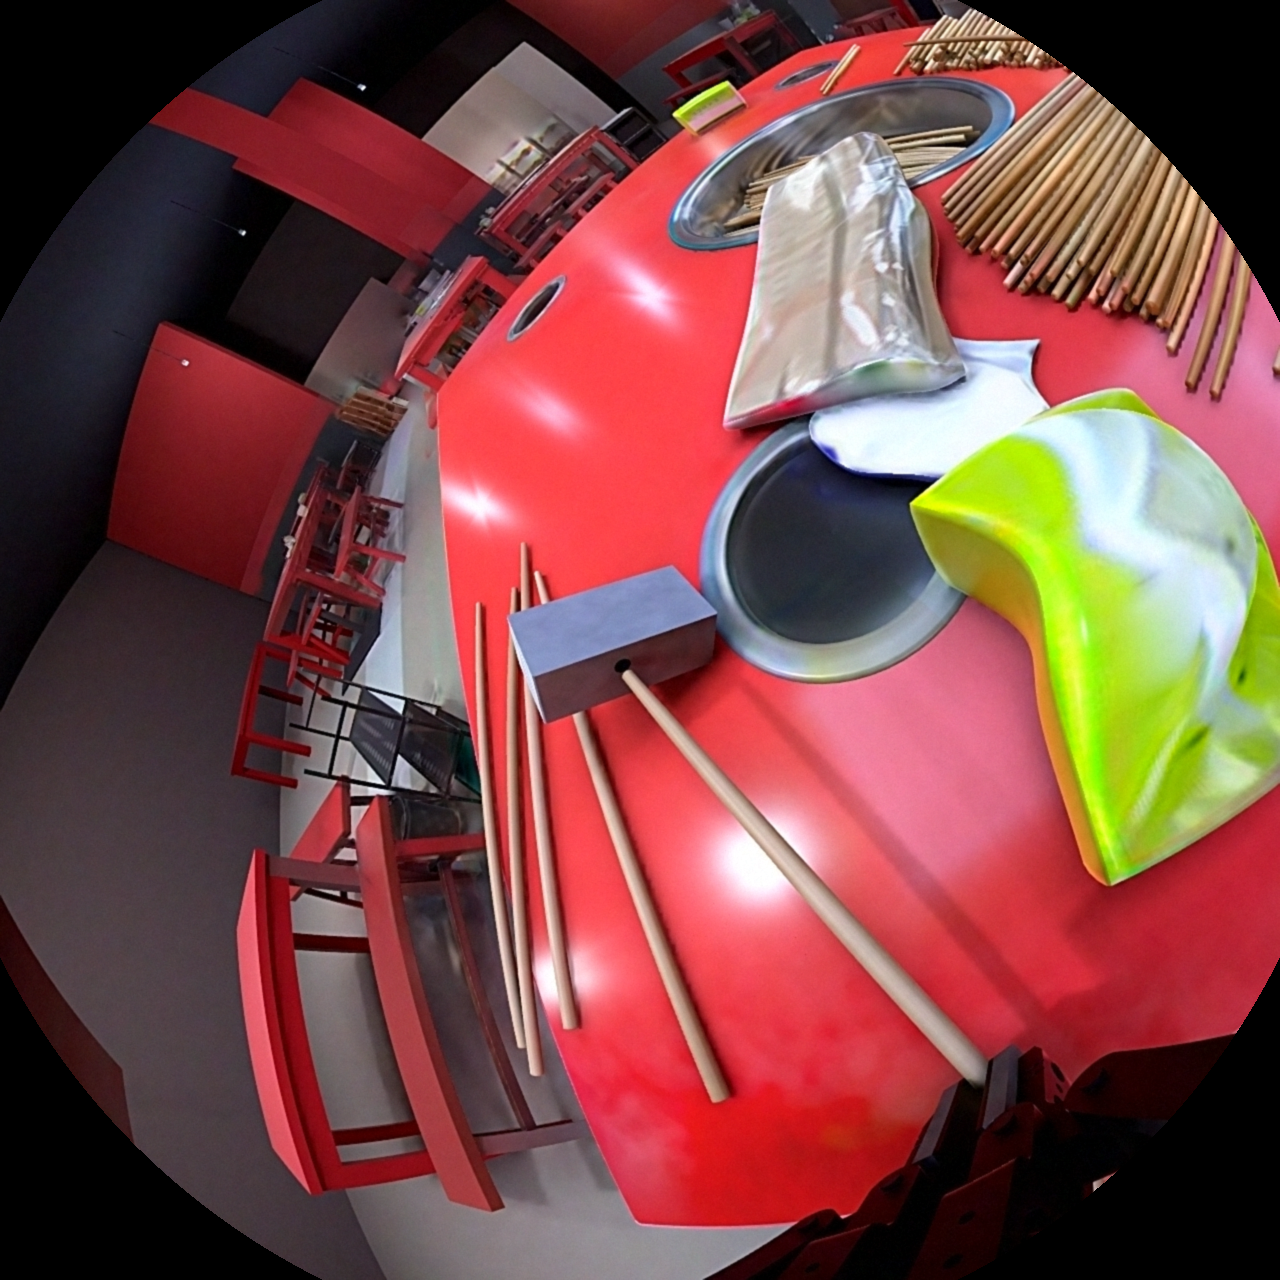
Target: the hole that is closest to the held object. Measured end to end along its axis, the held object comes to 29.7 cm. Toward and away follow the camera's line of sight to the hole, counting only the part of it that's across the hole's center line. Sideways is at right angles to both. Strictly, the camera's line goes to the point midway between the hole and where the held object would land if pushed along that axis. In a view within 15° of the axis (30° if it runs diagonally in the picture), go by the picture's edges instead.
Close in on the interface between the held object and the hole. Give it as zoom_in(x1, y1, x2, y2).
zoom_in(570, 630, 690, 750)
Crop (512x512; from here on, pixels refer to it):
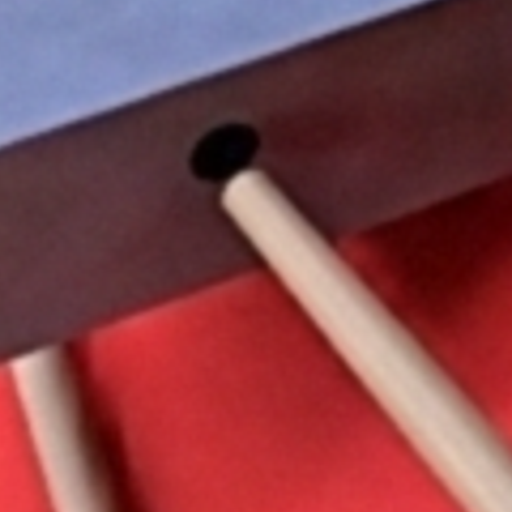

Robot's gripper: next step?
Tilt the held object's back end 6° left, pivoting on its leading end. Move the held object 2 mm to the far side. Then push it straight in.

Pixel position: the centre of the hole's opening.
(224, 152)

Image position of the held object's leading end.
(242, 186)

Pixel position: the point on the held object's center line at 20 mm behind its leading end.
(376, 346)

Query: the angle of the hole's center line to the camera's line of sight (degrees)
49

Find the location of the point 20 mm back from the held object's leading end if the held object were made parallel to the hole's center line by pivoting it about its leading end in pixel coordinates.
(351, 357)
